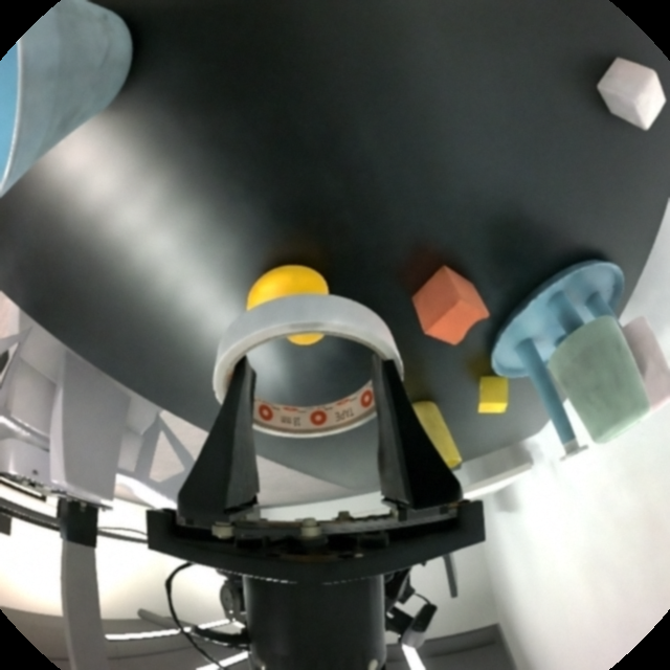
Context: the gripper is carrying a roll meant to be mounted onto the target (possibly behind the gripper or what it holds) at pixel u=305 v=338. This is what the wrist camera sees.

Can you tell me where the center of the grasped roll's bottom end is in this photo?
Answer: (307, 365)
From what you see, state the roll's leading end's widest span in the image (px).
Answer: 176 px
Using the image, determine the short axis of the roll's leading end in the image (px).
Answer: 119 px
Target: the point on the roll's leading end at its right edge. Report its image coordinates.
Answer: (393, 356)
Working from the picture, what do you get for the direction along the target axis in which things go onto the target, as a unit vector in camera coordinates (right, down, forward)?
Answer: [-0.13, -0.77, 0.63]
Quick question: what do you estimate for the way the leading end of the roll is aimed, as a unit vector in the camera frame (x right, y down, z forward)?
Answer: [-0.13, -0.69, 0.71]
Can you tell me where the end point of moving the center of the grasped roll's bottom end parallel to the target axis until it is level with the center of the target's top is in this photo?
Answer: (305, 337)
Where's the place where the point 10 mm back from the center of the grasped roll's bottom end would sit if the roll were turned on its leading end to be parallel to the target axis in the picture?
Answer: (308, 382)
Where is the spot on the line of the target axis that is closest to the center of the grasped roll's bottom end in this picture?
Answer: (307, 365)
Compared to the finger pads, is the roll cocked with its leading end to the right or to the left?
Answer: Left
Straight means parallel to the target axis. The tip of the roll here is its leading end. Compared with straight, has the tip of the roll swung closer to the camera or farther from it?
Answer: farther
